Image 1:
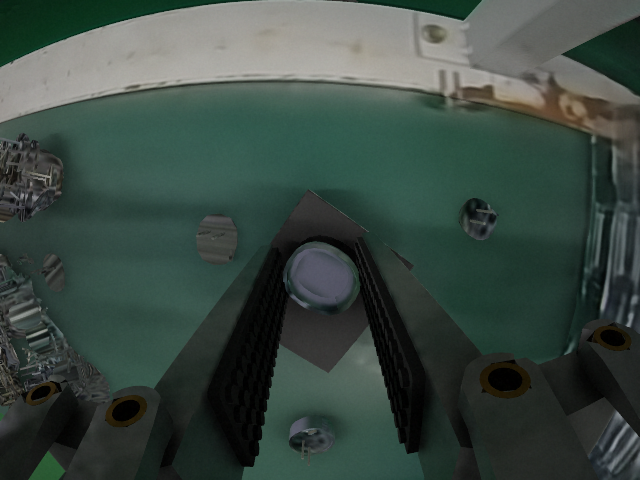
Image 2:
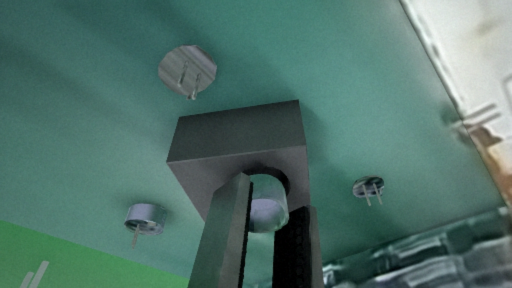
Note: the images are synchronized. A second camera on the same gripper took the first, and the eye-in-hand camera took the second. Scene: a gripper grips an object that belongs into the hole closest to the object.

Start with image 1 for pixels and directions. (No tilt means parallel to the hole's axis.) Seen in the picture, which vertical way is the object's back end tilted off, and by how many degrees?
Up, 5°

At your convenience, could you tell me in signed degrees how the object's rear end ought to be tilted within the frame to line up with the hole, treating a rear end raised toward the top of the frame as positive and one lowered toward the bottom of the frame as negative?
-5°

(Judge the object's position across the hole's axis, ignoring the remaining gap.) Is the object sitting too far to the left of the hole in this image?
Yes

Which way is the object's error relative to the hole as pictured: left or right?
Left

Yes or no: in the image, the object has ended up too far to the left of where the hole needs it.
Yes
